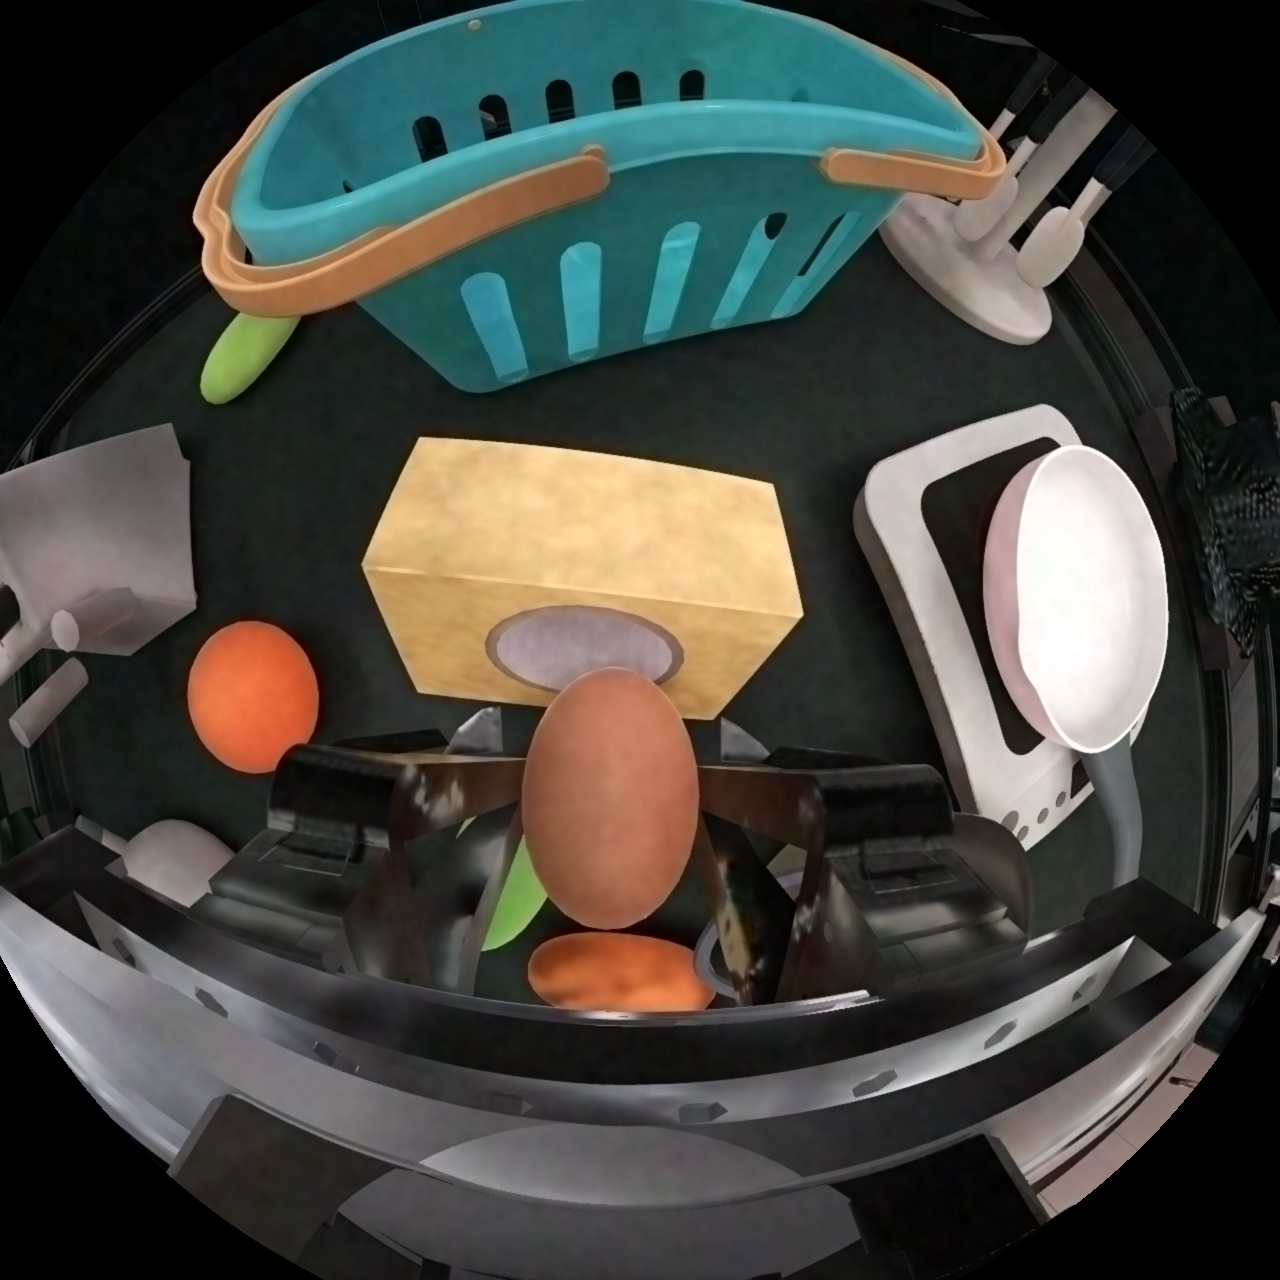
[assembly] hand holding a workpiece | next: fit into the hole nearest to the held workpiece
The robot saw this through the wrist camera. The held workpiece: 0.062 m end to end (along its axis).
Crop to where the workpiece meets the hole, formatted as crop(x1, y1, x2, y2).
crop(360, 550, 830, 1020)
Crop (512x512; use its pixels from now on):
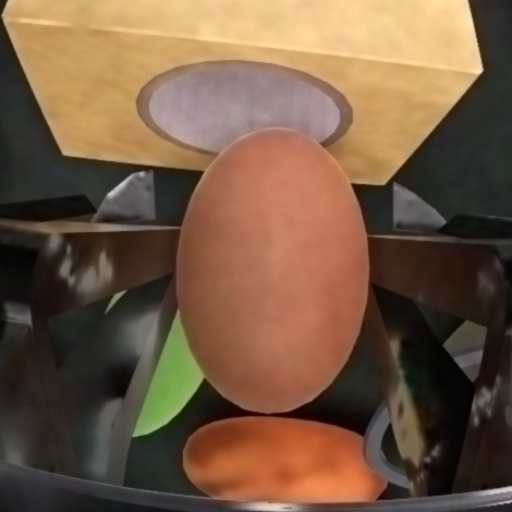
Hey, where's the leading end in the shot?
[278, 131]
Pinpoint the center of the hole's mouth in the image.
[244, 118]
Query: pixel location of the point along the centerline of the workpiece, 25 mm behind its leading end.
[274, 240]
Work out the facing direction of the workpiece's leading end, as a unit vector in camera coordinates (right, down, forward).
[0.02, -0.90, 0.44]
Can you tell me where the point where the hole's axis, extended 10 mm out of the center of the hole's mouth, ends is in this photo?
[241, 158]
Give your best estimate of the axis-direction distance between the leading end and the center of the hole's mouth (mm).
2.8
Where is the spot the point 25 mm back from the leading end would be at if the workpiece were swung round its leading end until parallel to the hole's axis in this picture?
[275, 238]
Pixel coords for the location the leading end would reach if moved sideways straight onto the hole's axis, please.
[243, 129]
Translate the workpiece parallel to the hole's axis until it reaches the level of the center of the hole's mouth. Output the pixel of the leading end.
[279, 120]
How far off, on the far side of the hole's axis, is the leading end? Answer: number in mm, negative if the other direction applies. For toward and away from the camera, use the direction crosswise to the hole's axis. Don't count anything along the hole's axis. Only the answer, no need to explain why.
0.3
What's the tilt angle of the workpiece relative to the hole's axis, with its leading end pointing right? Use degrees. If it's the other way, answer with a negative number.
0
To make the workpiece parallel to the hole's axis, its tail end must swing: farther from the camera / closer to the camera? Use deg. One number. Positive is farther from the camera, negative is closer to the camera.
-5
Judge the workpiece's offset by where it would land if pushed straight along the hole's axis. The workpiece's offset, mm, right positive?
8.1 mm
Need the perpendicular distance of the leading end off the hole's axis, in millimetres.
8.1
